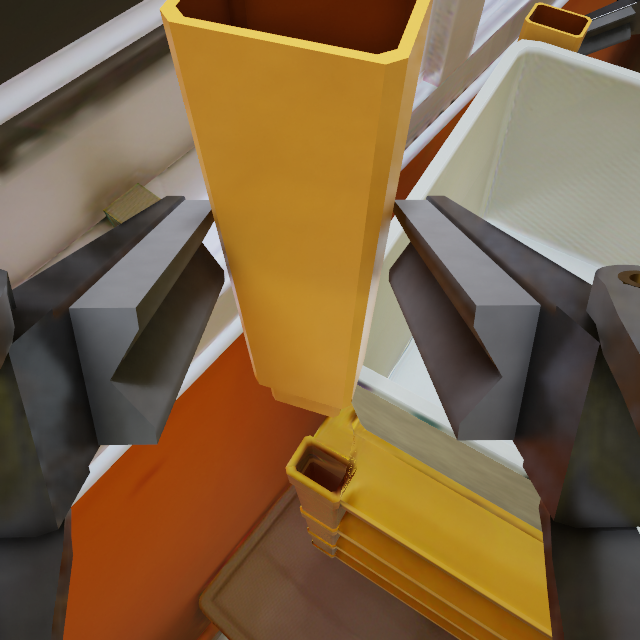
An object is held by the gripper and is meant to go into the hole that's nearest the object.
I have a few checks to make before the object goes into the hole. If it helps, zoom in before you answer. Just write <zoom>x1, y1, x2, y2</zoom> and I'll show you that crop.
<zoom>100, 160, 480, 540</zoom>
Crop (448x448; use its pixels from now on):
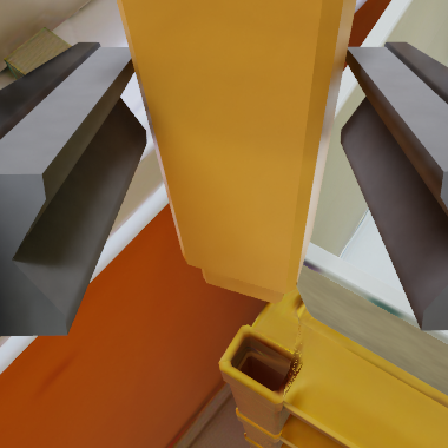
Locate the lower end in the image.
(248, 270)
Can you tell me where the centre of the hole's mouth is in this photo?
(260, 363)
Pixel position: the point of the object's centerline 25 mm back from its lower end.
(247, 237)
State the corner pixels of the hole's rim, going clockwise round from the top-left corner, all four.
(246, 334), (293, 362), (275, 393), (228, 364)
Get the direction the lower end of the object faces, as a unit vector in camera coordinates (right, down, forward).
[-0.01, 0.50, 0.87]
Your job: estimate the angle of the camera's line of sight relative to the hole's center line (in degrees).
12
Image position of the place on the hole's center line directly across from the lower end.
(256, 281)
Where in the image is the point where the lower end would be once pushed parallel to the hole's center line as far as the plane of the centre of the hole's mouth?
(255, 355)
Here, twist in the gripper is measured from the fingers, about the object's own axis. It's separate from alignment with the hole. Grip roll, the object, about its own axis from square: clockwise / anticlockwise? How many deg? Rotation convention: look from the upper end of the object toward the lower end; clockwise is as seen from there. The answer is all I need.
19° clockwise
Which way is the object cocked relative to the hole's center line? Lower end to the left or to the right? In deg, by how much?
1° left
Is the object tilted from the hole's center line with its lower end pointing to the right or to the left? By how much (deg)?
1° left
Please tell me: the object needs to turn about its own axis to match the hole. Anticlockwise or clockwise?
Clockwise
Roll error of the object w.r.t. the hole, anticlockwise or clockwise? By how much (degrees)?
14° anticlockwise
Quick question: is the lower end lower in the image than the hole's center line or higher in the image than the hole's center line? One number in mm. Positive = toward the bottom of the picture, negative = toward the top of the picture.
-3.6
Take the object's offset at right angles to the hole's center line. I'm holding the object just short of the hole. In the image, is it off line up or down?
up
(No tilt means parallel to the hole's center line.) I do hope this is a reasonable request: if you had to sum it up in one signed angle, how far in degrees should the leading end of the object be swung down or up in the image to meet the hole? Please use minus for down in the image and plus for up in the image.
+2°
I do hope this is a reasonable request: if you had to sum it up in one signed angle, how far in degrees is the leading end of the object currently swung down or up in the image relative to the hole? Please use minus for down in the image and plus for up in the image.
-2°
